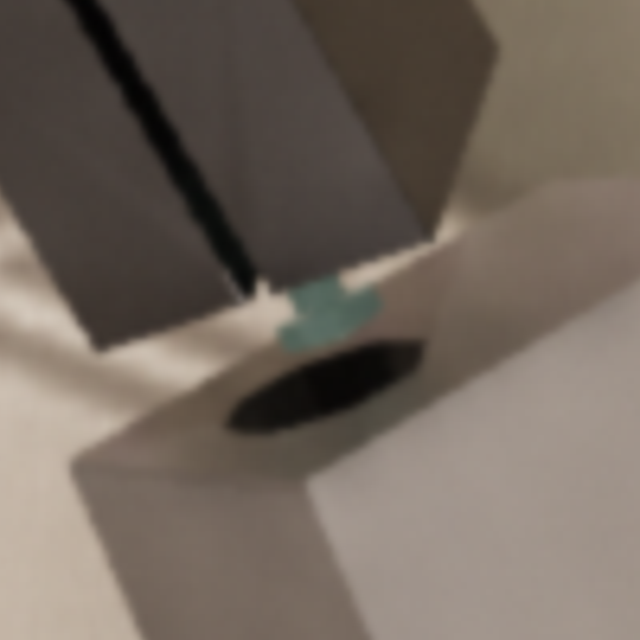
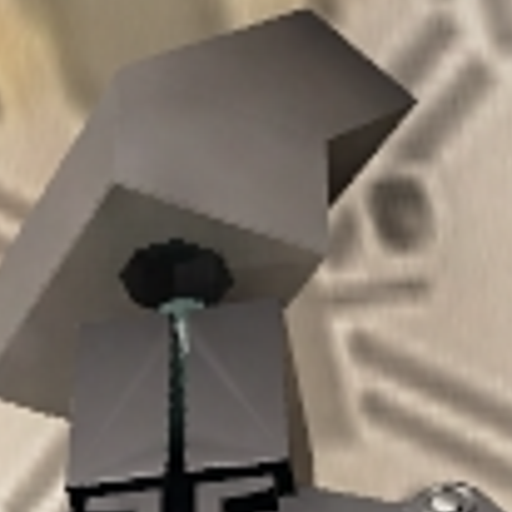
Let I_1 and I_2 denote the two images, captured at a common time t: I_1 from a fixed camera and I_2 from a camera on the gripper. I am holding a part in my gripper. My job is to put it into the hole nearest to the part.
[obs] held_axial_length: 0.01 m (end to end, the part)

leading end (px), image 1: (339, 337)
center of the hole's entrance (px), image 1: (325, 386)
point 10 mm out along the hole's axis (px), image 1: (235, 177)
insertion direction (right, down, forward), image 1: [0.40, 0.91, 0.06]
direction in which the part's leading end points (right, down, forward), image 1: [0.44, 0.89, -0.09]
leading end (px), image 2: (180, 312)
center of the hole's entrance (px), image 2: (176, 278)
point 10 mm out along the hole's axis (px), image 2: (174, 372)
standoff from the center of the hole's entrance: 1 mm
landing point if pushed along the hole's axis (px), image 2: (181, 302)
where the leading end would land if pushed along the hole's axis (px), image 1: (348, 359)
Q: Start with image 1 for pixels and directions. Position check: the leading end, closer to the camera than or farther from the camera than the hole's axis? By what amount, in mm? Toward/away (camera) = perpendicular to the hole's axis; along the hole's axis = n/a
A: 3 mm farther
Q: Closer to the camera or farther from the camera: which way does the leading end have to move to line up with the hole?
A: closer
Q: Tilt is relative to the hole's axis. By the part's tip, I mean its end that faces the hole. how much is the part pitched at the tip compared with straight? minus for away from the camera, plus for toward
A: +7.9°
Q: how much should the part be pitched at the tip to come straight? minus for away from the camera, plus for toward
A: -7.9°
